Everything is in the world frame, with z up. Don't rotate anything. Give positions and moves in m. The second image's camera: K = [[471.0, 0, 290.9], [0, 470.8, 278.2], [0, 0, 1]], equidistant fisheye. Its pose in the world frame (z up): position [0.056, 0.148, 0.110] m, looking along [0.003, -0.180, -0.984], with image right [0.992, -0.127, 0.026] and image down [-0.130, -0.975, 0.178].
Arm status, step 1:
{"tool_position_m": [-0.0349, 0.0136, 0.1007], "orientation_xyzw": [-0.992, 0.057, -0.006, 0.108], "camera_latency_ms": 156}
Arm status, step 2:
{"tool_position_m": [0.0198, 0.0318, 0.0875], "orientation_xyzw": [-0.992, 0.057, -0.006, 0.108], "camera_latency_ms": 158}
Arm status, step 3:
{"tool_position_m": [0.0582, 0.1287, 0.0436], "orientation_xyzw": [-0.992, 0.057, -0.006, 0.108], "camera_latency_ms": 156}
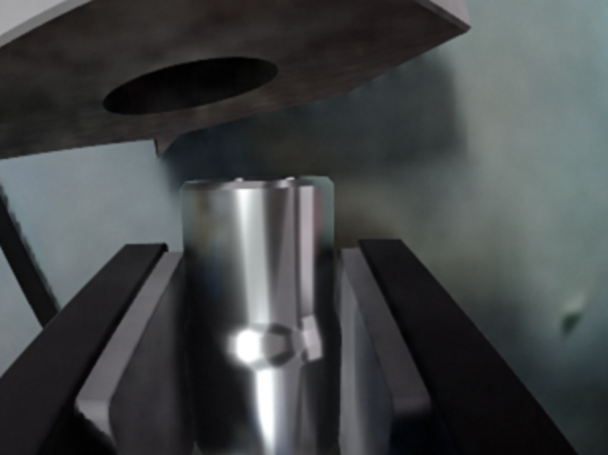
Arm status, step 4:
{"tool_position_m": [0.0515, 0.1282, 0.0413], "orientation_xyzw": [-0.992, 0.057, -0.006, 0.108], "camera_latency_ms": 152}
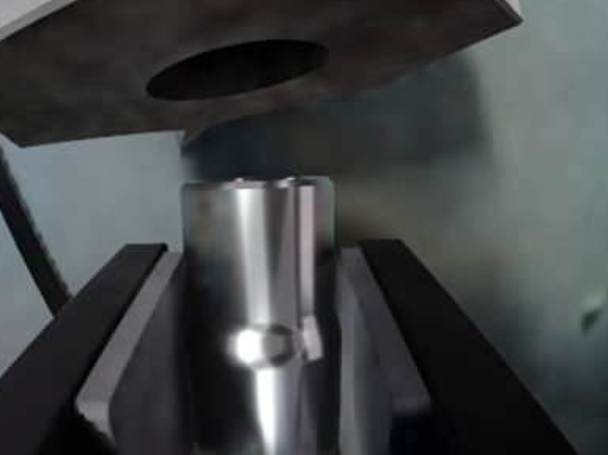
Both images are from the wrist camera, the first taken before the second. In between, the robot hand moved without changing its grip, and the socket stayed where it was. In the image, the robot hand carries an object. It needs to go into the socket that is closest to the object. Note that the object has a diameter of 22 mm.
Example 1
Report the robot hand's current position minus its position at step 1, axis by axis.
[0.0864, 0.1146, -0.0594]
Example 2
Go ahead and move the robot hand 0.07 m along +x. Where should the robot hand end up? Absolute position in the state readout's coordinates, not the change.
[0.1215, 0.1282, 0.0413]
